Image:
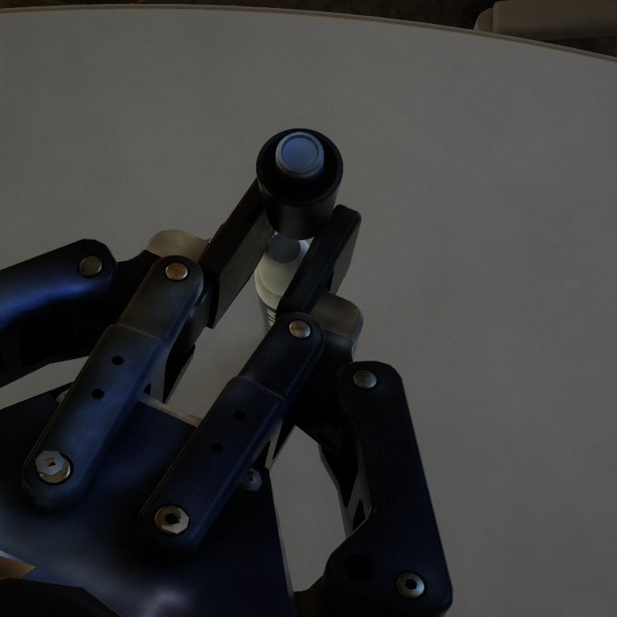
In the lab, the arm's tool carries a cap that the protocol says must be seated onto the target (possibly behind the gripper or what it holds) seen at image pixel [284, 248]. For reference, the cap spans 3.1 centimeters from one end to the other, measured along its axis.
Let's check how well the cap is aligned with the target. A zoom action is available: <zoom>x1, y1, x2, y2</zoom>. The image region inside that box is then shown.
<zoom>190, 140, 340, 290</zoom>
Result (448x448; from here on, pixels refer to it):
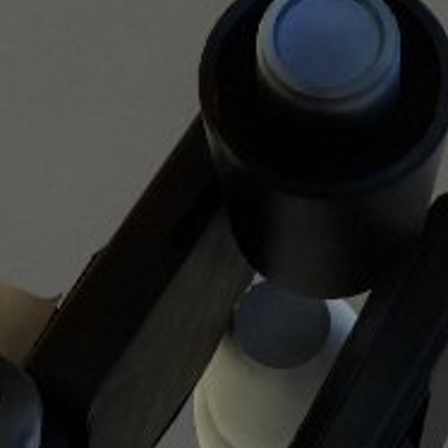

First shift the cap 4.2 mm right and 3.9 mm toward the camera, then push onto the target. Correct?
No. That move goes the wrong way. Swing the cap's upper end 4.5 degrees toward the camera, pivoting on its lower end. Shift the cap 4.2 mm left and 3.9 mm toward the camera. Then push it straight on.

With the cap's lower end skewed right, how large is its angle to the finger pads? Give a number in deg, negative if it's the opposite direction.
-0.7

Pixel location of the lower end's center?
[326, 213]

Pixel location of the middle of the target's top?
[282, 322]

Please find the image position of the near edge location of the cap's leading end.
[333, 303]

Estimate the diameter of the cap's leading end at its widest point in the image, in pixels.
196

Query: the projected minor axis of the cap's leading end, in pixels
178

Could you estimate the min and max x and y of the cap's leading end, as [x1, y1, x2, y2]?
[228, 124, 424, 304]

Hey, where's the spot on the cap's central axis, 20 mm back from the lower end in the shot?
[328, 101]

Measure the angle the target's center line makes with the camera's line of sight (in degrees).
18.0

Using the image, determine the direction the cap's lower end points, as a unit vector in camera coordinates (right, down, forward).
[-0.01, 0.34, 0.94]

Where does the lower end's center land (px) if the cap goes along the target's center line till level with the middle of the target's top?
[329, 275]

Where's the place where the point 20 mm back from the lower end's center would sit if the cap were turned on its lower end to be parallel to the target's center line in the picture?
[322, 121]
